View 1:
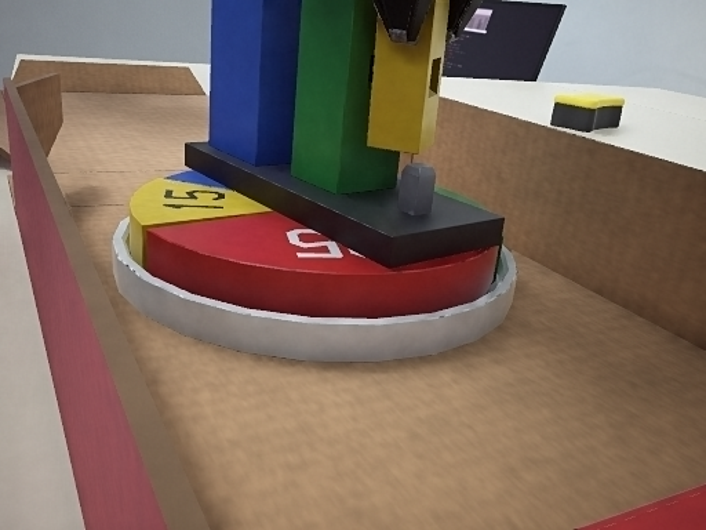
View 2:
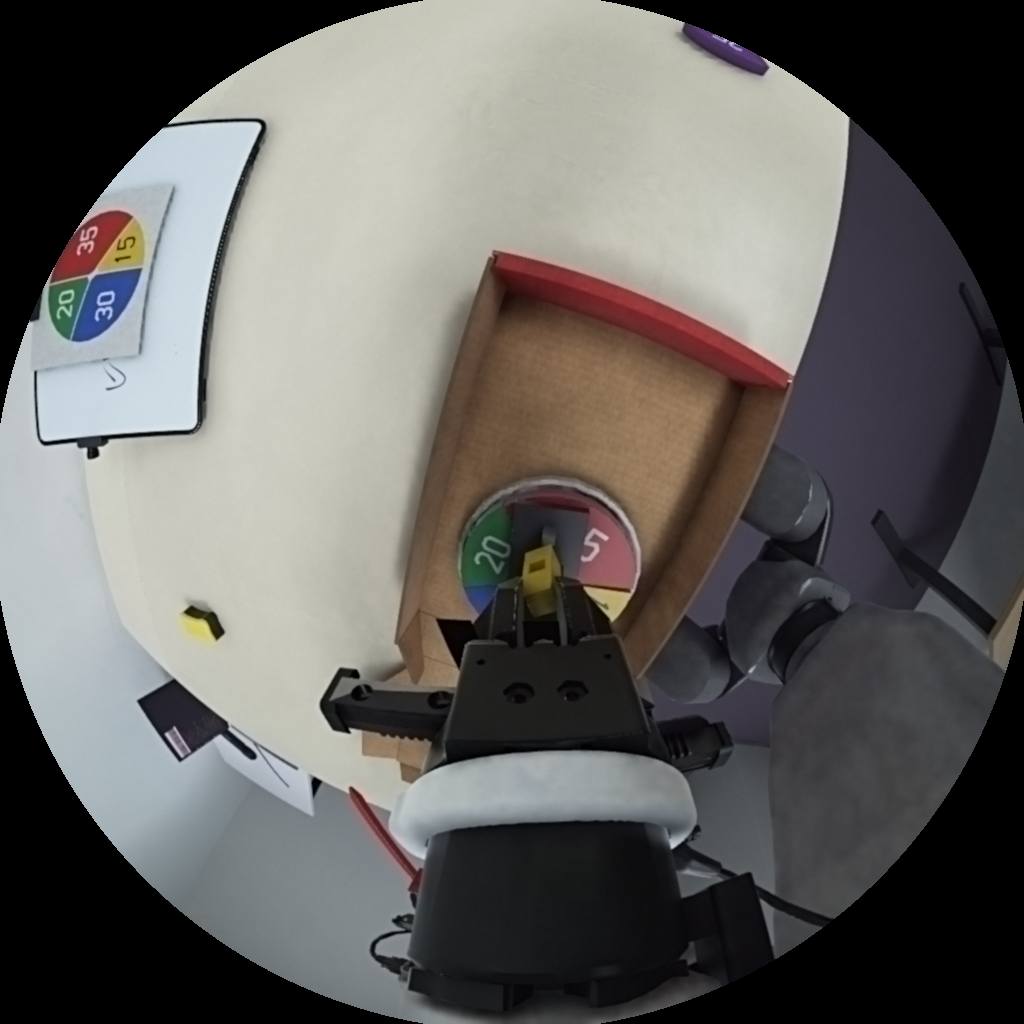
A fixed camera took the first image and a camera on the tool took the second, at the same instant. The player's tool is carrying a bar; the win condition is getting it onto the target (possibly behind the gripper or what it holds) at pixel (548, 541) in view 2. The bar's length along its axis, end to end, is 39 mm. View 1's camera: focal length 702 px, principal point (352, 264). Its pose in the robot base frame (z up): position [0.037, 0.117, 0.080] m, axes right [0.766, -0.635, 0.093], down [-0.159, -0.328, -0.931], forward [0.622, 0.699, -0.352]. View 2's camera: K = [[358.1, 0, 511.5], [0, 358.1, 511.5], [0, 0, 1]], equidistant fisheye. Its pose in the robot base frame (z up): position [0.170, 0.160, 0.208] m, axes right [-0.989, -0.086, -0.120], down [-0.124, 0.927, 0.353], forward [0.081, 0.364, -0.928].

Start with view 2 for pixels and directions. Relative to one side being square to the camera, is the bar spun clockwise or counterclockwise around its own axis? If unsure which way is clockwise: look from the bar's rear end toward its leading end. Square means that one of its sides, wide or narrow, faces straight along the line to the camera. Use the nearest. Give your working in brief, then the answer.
Across its leading end, its midline runs from (530, 564) to (555, 555)
Square to the camera, that would run from (529, 559) to (556, 560)
So it's rolled about 23° counterclockwise
Final answer: Counterclockwise
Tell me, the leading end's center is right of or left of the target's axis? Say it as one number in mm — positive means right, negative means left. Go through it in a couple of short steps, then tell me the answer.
Leading end at (543, 560), target at (548, 541)
Gap along the axis ≈ 2.9 mm
Pushed straight on, it lands at (543, 557)
Its miss has a component of 4.3 px left
Scale that way ≈ 1.94 px/mm
Offset = 4.3 / 1.94 = 2.2 mm
Final answer: -2.2
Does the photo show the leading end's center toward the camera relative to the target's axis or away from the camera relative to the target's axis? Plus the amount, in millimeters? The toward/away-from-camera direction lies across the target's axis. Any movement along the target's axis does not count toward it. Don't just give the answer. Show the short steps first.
View 2: leading end at (543, 560), target at (548, 541)
View 1: leading end at (400, 145), target at (419, 165)
Let g be the gap along the axis, d the offset away from view 2's camera, and s the offset to the right in view 2
s ≈ -2.2 mm
In view 2 it looks 9.6 mm out along the axis: 0.43 g + 0.9 d + 0.01 s = 9.6
In view 1 it looks 4.4 mm out along the axis: 0.98 g + 0.13 d - 0.16 s = 4.4
Solving: g = 2.9 mm, d = 9.3 mm
Final answer: Away, 9.3 mm
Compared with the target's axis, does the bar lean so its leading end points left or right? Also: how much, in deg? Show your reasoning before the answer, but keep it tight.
Leading end at (543, 560)
30 mm back along its center line: (542, 591)
If it were straight, that would be at (540, 592)
The difference has a component of 2.3 px right
At about 2.27 px/mm, that's 2.3 / 2.27 = 1.0 mm
Its rear end leans asin(1.0 / 30) = 2° that way, so its leading end points left
Final answer: Left, 2 deg
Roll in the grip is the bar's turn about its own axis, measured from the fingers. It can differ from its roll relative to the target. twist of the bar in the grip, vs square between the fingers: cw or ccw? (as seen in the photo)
ccw
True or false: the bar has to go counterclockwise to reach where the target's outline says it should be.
False.
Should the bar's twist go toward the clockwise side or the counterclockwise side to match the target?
clockwise
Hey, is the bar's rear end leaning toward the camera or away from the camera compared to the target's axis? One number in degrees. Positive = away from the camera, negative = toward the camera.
-1
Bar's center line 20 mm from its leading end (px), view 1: (408, 67)
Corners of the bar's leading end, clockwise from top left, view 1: (366, 146), (384, 137), (433, 144), (418, 155)
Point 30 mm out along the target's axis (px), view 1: (436, 41)
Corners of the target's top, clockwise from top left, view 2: (543, 535), (555, 537), (553, 547), (542, 546)
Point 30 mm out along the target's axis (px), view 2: (546, 571)
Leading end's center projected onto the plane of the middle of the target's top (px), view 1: (399, 156)
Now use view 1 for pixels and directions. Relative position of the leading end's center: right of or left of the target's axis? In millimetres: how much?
Left, 5.5 mm
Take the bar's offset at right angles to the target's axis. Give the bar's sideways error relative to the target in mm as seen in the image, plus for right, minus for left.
-5.5 mm
